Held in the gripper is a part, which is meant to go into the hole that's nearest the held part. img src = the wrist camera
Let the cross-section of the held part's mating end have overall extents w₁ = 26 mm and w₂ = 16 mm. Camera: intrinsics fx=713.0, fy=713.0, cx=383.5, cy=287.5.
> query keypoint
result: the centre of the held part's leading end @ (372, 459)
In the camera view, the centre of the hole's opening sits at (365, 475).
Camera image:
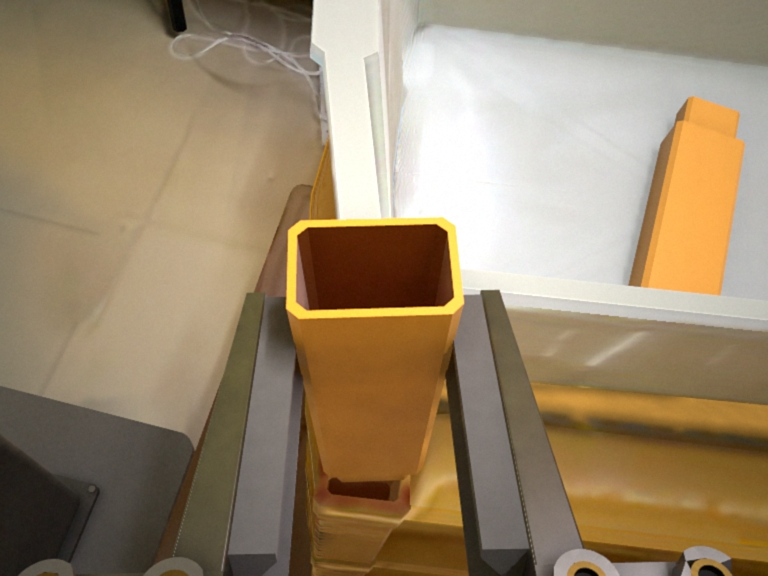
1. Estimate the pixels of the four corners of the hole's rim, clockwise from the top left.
(331, 448), (403, 456), (399, 502), (325, 494)

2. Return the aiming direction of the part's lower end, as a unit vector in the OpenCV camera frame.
[-0.02, 0.48, 0.88]

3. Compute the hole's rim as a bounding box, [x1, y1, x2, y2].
[325, 448, 403, 502]

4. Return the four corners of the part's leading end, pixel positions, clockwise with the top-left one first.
(336, 439), (406, 436), (408, 479), (337, 482)

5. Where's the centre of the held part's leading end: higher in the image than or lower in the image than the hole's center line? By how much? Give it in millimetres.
Higher, 4.3 mm

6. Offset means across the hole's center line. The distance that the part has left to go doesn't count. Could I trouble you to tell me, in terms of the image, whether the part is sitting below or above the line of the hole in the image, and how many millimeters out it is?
Above, 4.3 mm

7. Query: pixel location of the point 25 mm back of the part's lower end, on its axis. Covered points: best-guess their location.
(372, 439)

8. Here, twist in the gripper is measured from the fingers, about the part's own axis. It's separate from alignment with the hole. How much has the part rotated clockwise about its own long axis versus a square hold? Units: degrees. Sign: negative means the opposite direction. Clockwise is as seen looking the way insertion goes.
-1

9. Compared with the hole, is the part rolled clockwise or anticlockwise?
Anticlockwise

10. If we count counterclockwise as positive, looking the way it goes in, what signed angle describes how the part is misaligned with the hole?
8°

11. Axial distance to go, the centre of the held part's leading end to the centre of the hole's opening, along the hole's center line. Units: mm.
Unclear when looking along the axis: probably 0 to 24 mm. A side view would settle it.

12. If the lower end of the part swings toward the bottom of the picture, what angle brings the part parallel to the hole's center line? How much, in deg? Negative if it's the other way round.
0

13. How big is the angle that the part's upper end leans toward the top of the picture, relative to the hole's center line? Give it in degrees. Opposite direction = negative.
0
